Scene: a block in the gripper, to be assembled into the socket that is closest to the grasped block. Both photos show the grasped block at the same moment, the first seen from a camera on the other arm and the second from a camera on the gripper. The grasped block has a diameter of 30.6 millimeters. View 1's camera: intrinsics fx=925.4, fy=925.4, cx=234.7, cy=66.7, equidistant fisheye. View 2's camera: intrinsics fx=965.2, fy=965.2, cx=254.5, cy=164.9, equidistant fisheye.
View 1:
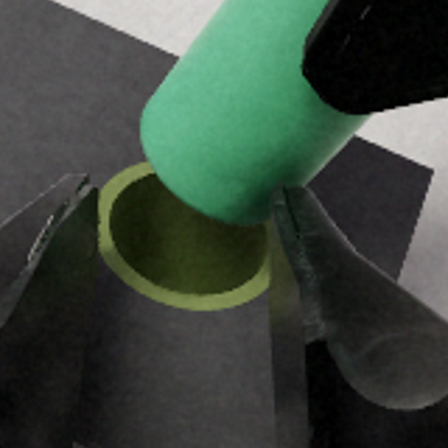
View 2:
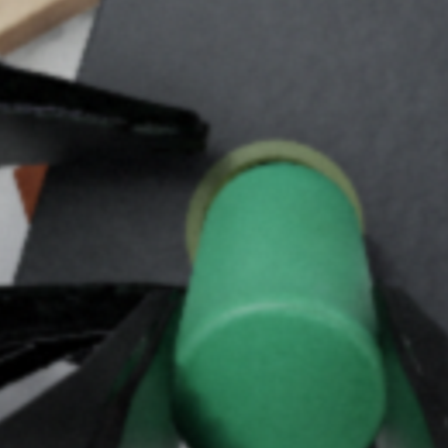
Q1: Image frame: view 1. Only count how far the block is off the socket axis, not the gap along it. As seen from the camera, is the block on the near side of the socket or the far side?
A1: far
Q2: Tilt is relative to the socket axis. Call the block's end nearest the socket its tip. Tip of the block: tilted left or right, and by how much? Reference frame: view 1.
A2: Left by 18°
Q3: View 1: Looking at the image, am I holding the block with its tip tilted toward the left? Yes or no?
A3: Yes
